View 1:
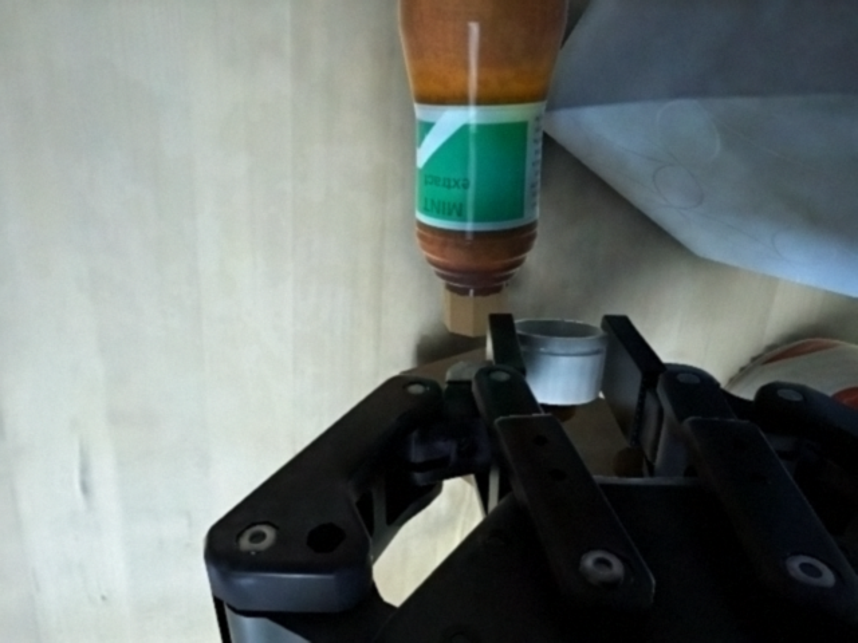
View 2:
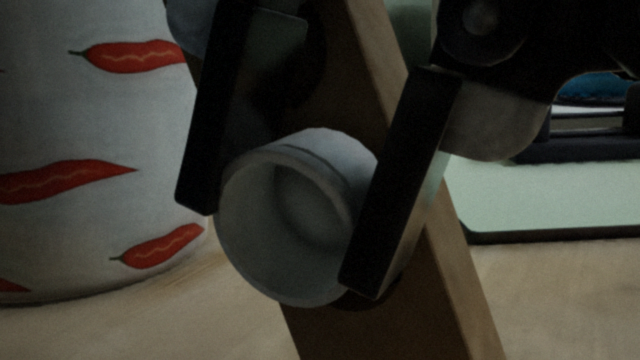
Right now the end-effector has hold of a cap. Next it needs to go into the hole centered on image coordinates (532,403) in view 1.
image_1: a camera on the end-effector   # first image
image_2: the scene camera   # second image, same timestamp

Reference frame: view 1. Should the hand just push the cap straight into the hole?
No. Swing the cap's back end 8 degrees toward the viewer, pivoting on its leading end. Shift the cap 6.0 mm to the left and 19.2 mm away from the viewer. Then slide it straight in.
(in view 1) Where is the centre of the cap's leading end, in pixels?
(551, 391)
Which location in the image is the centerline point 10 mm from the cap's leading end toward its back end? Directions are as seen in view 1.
(554, 359)
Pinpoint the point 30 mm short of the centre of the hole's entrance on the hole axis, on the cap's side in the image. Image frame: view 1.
(537, 321)
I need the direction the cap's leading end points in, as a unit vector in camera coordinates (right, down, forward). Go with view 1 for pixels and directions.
[-0.02, 0.98, 0.19]
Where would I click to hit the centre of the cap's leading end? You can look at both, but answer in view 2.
(331, 191)
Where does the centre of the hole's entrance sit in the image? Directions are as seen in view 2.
(342, 253)
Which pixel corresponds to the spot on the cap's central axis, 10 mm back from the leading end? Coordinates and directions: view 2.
(307, 211)
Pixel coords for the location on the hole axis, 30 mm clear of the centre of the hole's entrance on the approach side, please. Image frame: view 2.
(282, 310)
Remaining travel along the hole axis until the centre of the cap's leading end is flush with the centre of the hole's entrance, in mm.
14.5 mm
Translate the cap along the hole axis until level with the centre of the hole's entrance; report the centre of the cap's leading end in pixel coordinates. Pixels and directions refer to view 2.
(356, 175)
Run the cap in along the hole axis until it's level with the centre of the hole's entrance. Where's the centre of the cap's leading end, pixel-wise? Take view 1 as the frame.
(548, 433)
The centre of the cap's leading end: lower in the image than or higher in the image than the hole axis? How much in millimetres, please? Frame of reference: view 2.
19.8 mm higher
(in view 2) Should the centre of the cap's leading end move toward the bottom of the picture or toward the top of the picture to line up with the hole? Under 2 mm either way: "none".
down
